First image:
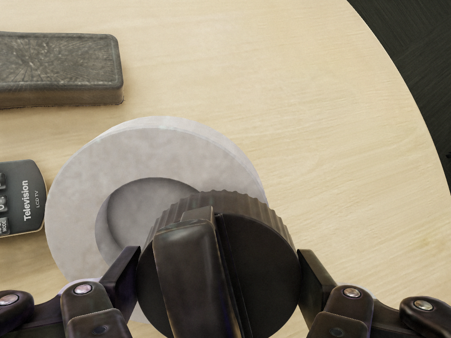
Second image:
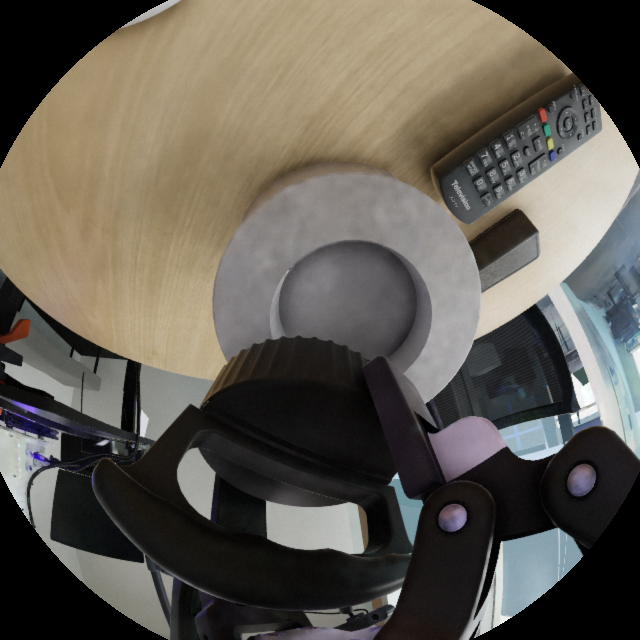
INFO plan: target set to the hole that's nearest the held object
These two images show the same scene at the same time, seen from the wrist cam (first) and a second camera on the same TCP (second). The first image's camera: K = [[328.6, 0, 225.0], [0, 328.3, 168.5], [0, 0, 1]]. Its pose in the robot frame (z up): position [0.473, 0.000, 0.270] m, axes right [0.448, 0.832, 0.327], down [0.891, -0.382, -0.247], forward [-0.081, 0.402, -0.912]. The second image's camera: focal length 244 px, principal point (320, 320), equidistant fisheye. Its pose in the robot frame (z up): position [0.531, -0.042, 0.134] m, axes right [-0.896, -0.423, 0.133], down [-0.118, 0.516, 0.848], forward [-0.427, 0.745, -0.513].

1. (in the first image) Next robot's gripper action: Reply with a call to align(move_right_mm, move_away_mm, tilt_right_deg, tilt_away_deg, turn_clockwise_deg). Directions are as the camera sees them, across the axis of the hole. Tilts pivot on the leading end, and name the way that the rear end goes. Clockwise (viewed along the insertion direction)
align(-31.0, 10.9, 0, 0, 0)
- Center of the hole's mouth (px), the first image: (159, 237)
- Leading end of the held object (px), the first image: (219, 257)
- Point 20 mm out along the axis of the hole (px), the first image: (152, 258)
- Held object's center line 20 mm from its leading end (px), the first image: (219, 286)
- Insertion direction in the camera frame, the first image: [-0.01, -0.33, 0.94]
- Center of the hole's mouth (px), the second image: (353, 325)
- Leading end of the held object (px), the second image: (302, 417)
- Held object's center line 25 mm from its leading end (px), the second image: (296, 473)
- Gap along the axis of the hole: 27 mm
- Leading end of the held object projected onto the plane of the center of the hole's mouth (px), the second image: (307, 378)
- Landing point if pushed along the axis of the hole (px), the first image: (219, 228)
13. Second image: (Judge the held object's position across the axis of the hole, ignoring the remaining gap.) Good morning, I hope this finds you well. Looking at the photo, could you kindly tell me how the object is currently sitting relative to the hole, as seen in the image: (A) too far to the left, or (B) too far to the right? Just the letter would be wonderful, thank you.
A
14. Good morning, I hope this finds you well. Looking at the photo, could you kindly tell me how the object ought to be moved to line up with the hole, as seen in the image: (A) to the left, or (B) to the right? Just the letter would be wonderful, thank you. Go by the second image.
B
